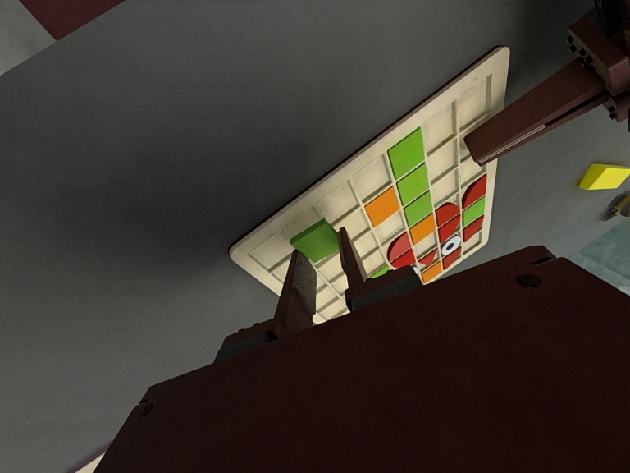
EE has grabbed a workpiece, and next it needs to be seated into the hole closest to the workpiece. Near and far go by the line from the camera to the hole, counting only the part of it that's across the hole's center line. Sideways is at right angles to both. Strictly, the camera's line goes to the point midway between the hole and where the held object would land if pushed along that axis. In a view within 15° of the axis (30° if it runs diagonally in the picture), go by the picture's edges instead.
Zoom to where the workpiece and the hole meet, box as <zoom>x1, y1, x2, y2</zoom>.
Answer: <zoom>260, 140, 390, 270</zoom>
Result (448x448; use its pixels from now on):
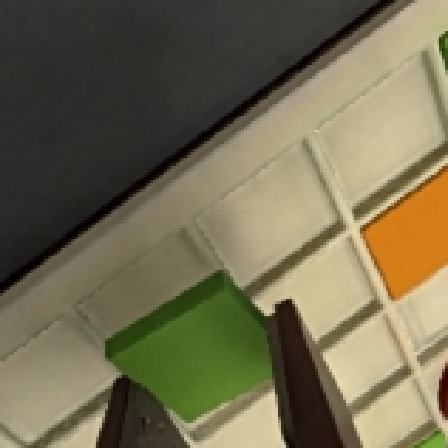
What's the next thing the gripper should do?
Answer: Tilt the workpiece's tail end 15.9° to the right, pivoting on its leading end. Turn it 8.6° clockwise, as seen from its tail end. Shift the workpiece 2.5 mm to the left and 3.5 mm away from the viewer. Then push it straight in.
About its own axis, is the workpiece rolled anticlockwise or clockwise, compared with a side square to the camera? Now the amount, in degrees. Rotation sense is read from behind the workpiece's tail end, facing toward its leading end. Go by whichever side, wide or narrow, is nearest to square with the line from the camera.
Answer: anticlockwise, 25.8°
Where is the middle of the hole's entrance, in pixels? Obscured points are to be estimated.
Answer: (160, 306)
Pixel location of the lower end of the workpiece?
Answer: (201, 344)
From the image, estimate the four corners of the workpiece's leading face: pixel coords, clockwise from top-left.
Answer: (102, 341), (221, 268), (295, 346), (184, 408)
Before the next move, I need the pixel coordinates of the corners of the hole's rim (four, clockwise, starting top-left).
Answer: (73, 305), (185, 226), (239, 308), (138, 379)
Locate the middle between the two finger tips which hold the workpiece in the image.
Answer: (229, 388)
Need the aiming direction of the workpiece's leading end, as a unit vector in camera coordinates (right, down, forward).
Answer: [-0.14, -0.70, 0.70]
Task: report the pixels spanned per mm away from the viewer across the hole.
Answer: 3.7
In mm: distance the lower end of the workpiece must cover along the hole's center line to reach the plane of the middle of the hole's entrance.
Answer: 19.3 mm
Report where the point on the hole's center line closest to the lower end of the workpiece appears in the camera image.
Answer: (197, 362)
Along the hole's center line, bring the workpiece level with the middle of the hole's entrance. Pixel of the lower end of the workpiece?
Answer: (163, 289)
